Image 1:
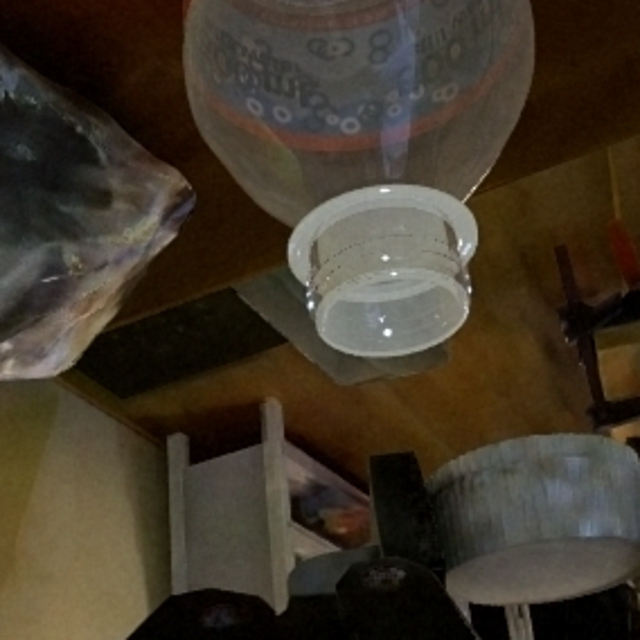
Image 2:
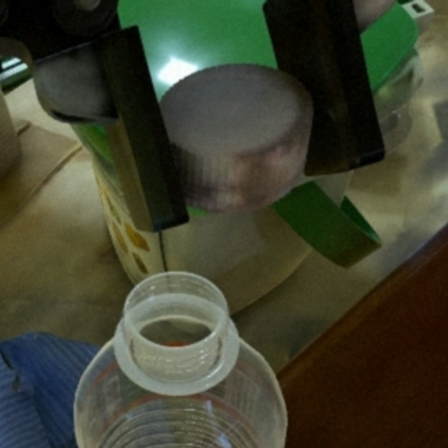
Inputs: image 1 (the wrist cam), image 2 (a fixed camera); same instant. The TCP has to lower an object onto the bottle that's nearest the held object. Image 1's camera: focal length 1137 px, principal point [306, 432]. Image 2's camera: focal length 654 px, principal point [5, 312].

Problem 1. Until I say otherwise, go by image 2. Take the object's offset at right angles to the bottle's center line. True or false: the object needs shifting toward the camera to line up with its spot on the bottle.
True

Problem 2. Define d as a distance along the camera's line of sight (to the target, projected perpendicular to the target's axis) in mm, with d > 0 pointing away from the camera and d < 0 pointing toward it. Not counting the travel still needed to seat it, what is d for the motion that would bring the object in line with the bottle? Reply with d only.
-14.7

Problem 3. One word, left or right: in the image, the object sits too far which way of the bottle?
right
